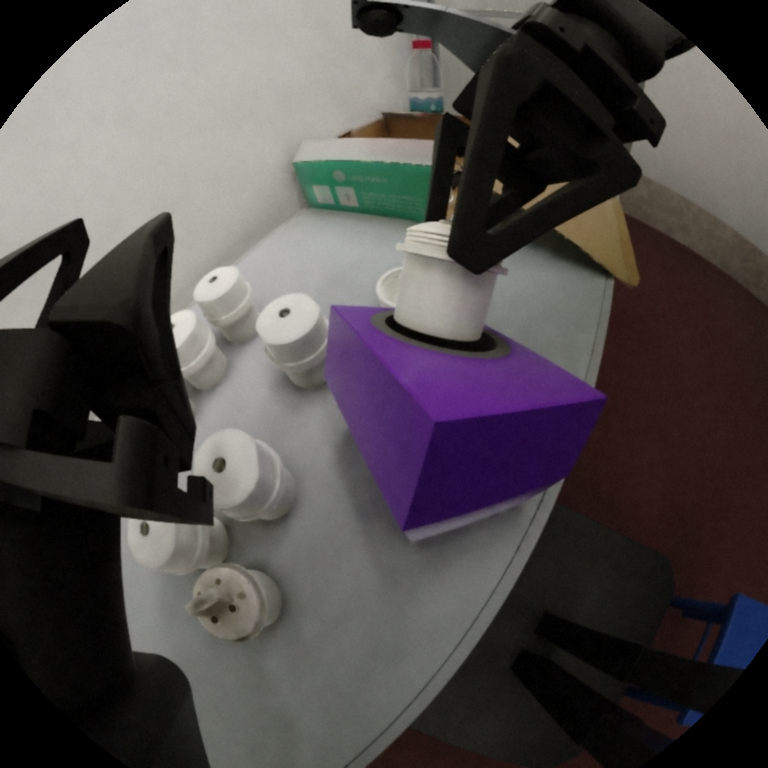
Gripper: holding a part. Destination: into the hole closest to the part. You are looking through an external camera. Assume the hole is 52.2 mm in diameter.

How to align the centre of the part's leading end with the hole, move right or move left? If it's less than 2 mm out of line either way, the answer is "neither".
right

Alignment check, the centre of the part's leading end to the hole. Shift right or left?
right

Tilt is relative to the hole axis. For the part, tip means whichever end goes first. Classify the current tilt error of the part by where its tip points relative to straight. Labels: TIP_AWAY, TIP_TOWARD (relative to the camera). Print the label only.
TIP_TOWARD

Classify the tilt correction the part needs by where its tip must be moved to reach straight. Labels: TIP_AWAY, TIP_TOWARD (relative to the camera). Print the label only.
TIP_AWAY

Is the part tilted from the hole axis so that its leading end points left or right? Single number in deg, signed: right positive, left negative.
-1

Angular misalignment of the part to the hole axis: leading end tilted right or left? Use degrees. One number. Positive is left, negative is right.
1

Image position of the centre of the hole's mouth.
(441, 329)

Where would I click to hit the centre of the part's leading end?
(437, 326)

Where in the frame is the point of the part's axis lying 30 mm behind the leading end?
(451, 261)

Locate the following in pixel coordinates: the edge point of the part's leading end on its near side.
(434, 337)

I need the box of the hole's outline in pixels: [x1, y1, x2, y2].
[385, 313, 497, 352]

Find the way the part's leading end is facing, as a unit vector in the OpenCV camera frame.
[-0.17, 0.89, 0.41]

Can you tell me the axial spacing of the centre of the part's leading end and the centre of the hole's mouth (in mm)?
1 mm

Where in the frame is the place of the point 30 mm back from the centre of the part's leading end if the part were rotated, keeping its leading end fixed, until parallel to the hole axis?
(450, 261)

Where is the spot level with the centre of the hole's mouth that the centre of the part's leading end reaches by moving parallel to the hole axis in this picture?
(436, 329)

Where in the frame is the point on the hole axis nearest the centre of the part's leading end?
(442, 327)
